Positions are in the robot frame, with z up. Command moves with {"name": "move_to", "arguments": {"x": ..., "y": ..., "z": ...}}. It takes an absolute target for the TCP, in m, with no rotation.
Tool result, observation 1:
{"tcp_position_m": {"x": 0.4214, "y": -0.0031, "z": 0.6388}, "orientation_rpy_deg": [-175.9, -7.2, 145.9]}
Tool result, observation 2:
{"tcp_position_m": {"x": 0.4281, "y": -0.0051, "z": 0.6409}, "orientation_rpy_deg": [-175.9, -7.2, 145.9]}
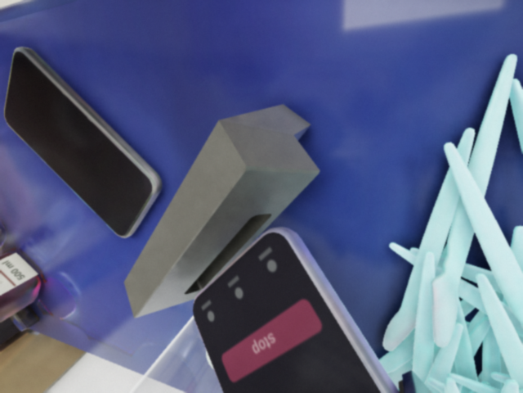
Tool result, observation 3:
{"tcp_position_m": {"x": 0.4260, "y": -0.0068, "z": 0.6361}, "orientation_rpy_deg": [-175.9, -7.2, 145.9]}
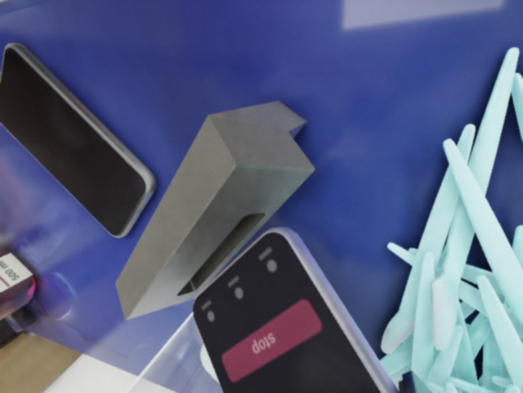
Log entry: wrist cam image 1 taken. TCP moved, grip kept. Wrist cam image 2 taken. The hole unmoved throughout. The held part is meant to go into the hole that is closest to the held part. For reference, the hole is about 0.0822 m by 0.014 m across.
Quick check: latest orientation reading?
[-175.9, -7.2, 145.9]
